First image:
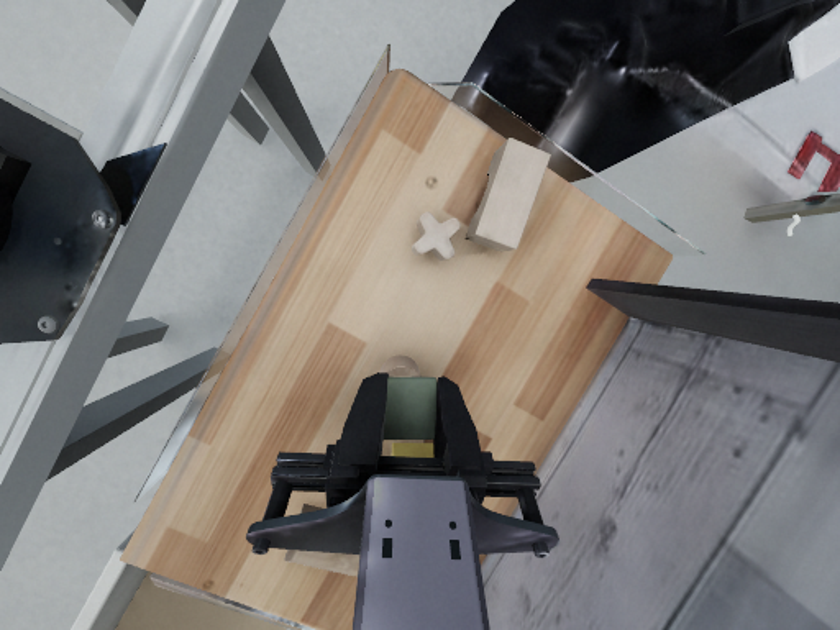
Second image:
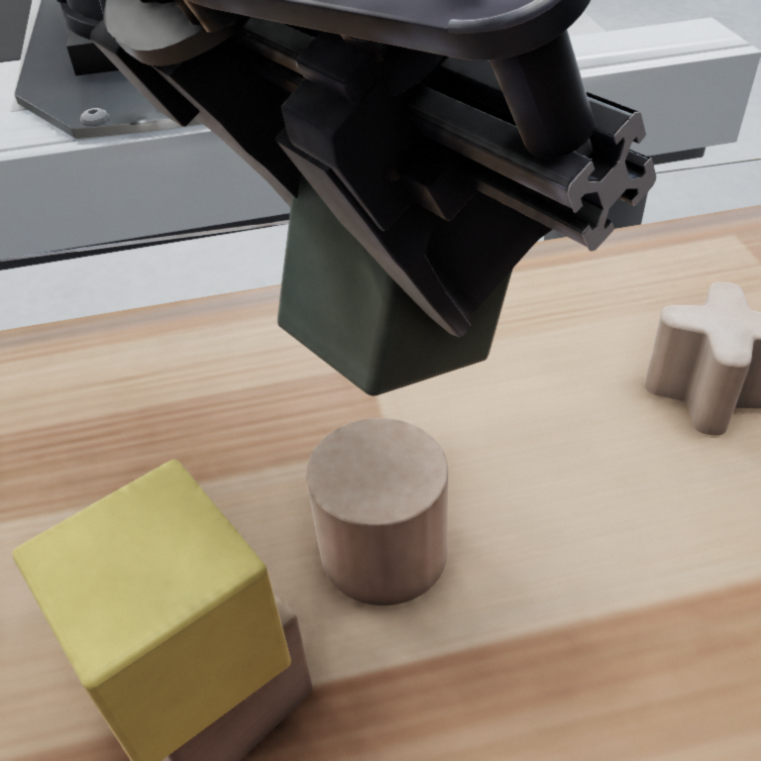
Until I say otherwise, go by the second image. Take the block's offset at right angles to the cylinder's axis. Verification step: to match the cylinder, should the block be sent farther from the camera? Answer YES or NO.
NO
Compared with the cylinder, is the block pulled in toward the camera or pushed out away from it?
Pushed out
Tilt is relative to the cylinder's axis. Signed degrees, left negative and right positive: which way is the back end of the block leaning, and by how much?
+12°
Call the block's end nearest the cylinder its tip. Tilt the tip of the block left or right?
Right
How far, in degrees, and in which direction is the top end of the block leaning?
12° to the right
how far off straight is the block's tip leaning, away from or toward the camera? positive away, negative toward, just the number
-11°
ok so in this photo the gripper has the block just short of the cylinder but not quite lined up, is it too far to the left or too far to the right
too far to the right
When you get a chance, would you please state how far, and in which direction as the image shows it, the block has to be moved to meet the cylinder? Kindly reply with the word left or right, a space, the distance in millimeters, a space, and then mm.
left 2.7 mm
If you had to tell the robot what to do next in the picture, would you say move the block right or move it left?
I'd say move it left.
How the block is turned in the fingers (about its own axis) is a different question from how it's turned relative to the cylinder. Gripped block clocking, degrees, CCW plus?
+2°
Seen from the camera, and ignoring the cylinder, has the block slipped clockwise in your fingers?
No
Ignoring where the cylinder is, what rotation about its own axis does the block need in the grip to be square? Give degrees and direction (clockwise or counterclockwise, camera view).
2° clockwise
